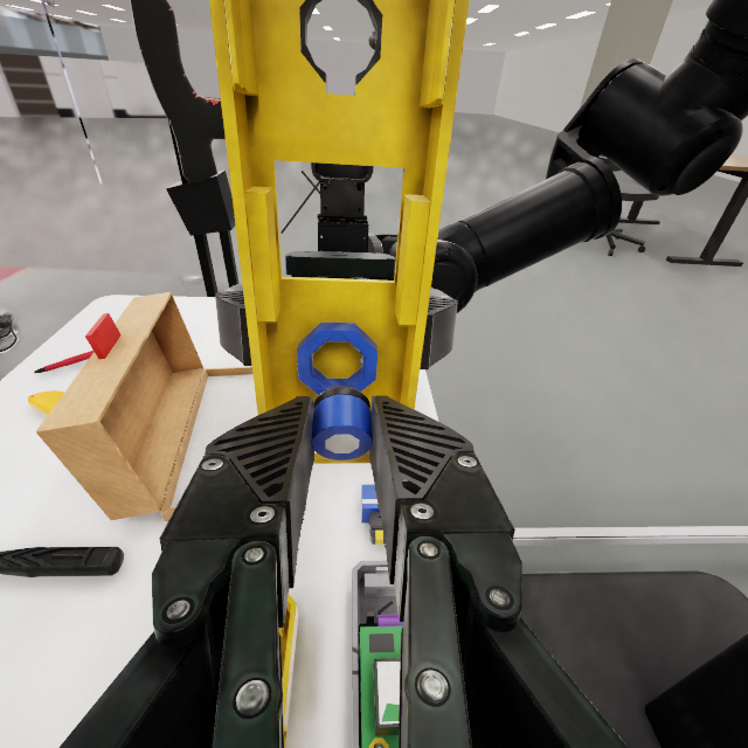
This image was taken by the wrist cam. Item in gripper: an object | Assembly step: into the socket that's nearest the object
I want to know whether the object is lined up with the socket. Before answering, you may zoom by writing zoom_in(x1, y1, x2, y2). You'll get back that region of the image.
zoom_in(270, 320, 430, 480)
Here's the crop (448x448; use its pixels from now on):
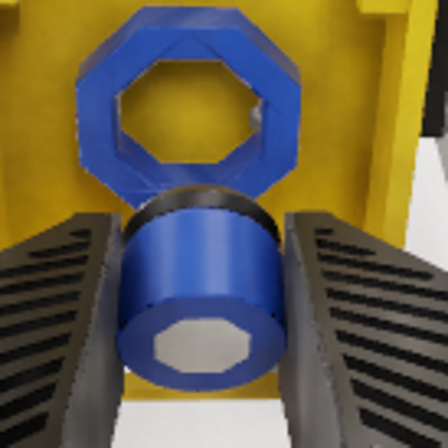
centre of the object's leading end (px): [201, 229]
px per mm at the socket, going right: 6.2
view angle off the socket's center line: 30 deg
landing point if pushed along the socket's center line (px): [200, 124]
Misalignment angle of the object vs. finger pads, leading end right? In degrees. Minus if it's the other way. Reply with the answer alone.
0
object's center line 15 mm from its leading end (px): [202, 317]
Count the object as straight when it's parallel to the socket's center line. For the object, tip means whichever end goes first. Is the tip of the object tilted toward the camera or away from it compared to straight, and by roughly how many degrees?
Toward the camera, 15°
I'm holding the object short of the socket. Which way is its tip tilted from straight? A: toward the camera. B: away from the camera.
A
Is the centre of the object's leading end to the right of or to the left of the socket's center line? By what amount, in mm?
right, 2.0 mm
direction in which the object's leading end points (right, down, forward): [-0.06, -0.72, 0.69]
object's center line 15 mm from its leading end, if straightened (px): [201, 297]
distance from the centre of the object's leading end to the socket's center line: 2.1 mm
